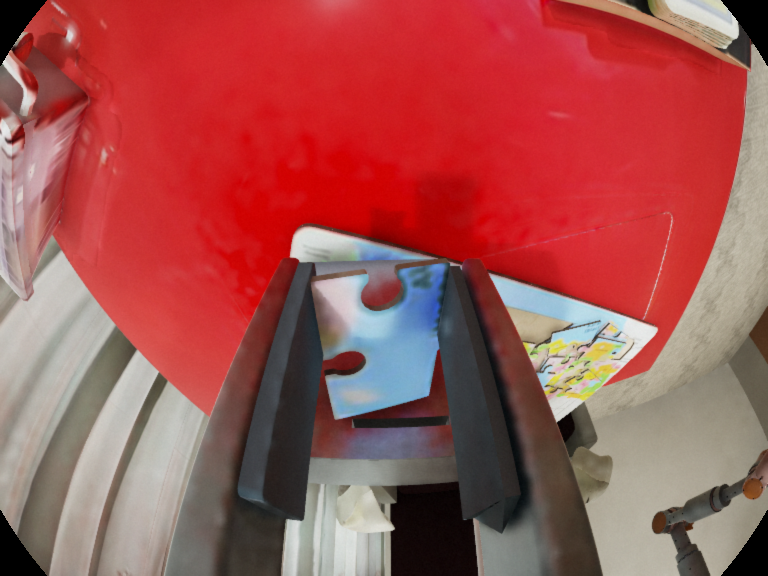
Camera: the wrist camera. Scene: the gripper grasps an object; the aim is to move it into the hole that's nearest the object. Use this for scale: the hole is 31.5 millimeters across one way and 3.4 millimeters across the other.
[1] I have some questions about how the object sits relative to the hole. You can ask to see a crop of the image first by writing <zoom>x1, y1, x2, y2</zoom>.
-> <zoom>280, 220, 500, 440</zoom>
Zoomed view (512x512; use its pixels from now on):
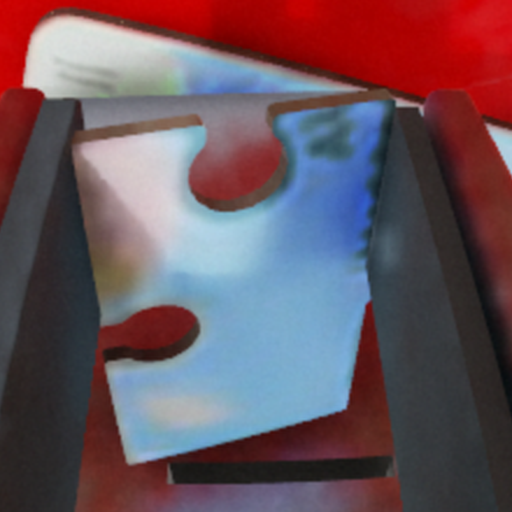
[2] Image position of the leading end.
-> (235,436)
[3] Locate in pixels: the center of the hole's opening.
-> (281,471)
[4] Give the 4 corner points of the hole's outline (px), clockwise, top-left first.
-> (168,462), (392,455), (395,476), (166,483)
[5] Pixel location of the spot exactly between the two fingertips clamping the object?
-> (235,189)
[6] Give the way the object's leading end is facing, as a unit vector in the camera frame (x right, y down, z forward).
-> [-0.02, 0.80, 0.60]
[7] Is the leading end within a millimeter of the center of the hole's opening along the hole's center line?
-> no
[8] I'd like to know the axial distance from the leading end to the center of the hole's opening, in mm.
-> 7.4 mm
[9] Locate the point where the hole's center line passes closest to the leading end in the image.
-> (282,448)
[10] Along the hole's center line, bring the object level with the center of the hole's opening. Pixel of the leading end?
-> (237,460)
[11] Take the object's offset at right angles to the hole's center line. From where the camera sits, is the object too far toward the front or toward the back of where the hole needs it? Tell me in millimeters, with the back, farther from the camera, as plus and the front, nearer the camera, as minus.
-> +2.0 mm
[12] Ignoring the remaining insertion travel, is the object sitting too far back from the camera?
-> Yes.
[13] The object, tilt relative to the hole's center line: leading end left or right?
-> left
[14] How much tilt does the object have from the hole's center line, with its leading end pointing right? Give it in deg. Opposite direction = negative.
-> -3
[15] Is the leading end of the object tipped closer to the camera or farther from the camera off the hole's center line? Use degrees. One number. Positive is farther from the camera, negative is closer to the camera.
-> -4
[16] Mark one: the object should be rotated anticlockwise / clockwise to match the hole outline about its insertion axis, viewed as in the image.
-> clockwise
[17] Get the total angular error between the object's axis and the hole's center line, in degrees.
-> 5 deg
